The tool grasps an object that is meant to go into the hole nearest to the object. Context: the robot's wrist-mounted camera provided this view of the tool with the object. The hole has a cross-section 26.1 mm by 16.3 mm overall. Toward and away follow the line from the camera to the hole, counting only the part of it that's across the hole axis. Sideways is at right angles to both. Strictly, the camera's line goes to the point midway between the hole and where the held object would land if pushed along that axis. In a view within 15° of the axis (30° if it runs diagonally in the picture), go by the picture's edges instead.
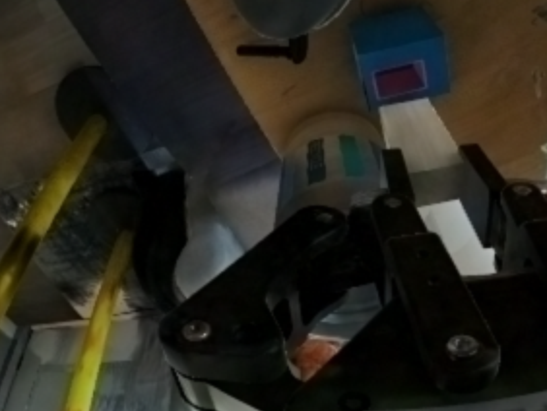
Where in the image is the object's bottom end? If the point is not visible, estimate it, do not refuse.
[405, 115]
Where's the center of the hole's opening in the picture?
[400, 80]
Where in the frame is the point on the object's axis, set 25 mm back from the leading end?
[412, 134]
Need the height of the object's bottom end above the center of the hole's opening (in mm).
27
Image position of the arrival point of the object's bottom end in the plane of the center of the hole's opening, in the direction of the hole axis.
[394, 90]
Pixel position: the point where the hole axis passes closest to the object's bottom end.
[411, 104]
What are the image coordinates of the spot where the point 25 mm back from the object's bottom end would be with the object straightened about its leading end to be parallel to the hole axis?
[417, 144]
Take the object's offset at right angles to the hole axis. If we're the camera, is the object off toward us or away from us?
away from us
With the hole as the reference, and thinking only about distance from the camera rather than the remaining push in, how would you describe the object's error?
Further from the camera than the target
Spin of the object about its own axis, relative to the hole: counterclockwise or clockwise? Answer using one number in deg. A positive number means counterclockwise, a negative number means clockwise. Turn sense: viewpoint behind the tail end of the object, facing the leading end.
-2.5
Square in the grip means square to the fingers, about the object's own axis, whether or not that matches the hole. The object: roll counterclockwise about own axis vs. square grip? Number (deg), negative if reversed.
8.3
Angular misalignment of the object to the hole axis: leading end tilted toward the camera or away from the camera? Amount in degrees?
12.4° away
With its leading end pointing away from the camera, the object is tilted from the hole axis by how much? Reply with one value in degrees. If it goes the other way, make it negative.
12.4
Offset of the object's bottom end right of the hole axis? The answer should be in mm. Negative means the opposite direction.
-5
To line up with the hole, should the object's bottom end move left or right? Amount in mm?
5 mm right
